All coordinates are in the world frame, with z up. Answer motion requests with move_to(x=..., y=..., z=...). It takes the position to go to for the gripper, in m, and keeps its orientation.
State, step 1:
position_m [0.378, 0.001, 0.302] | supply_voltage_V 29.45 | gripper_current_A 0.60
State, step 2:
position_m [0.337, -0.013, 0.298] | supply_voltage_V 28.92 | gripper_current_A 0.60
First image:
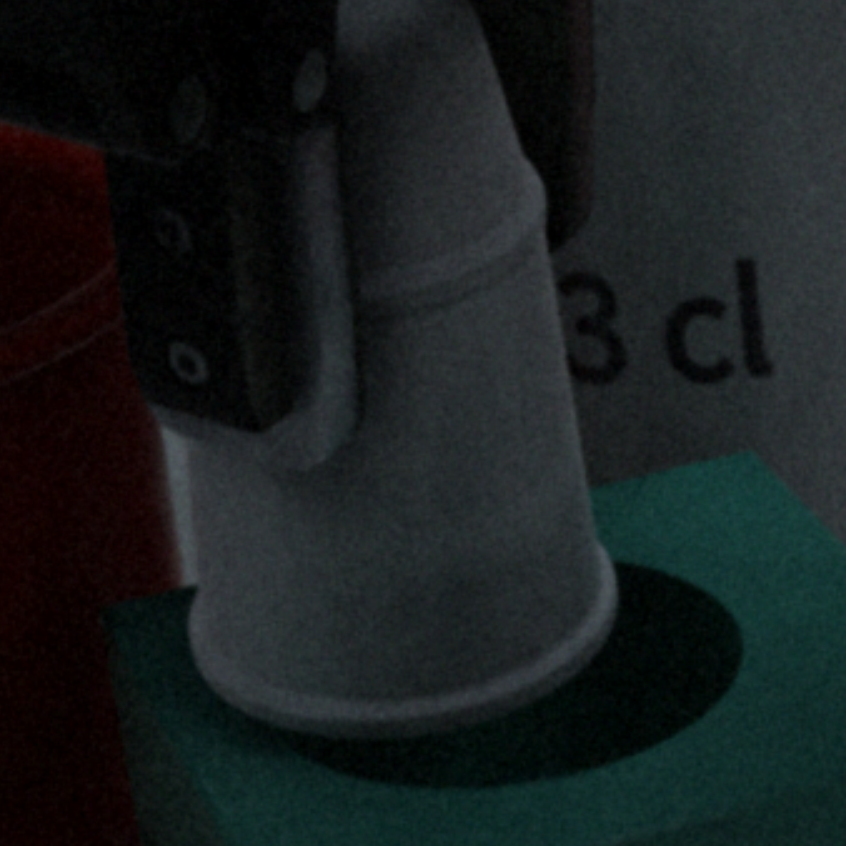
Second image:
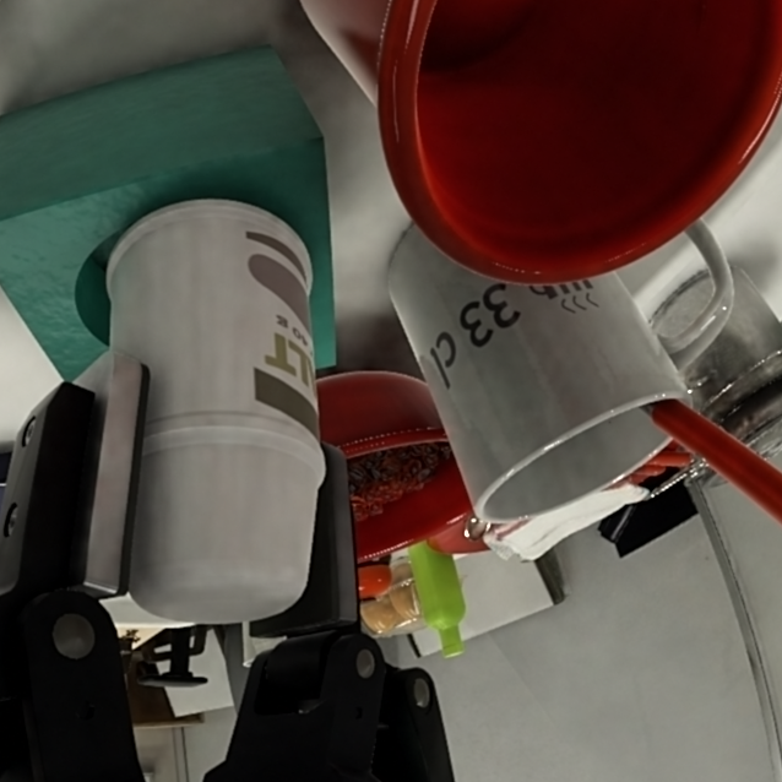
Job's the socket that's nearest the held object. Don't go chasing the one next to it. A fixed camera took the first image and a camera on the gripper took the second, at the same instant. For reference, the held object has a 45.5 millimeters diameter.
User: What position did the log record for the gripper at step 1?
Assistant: [0.378, 0.001, 0.302]

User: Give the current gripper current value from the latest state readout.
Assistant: 0.60 A

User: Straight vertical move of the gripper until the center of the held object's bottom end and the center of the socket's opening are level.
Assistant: move_to(x=0.337, y=-0.013, z=0.294)
